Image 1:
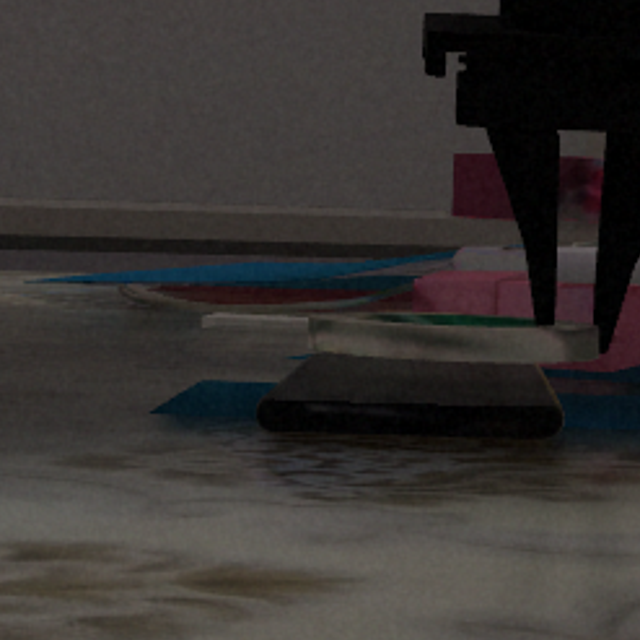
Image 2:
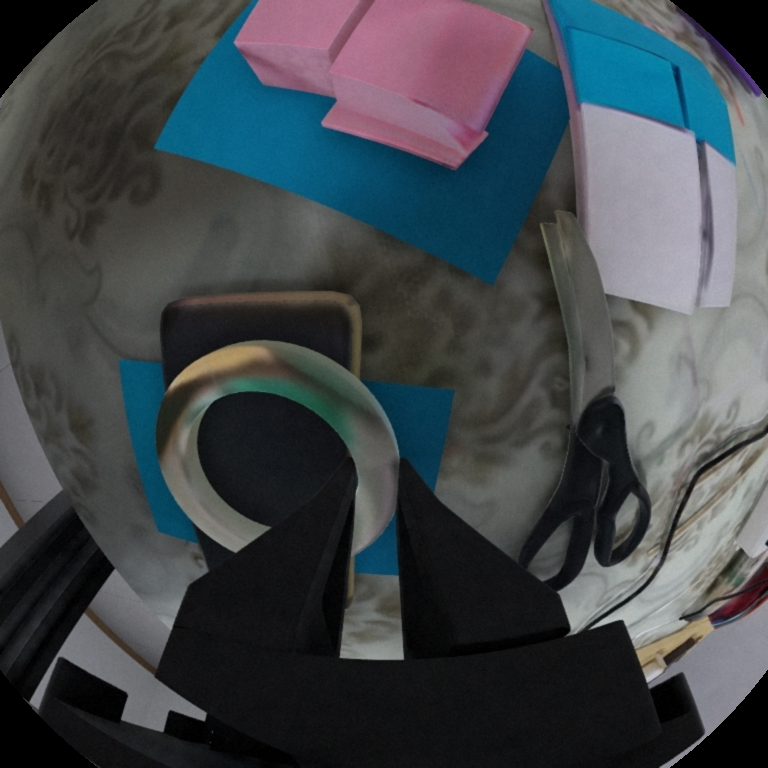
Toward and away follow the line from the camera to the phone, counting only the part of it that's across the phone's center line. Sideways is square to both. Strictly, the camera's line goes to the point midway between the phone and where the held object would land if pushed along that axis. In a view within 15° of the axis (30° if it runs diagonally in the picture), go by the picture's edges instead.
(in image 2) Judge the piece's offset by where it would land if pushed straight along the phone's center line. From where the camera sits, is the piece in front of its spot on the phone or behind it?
in front
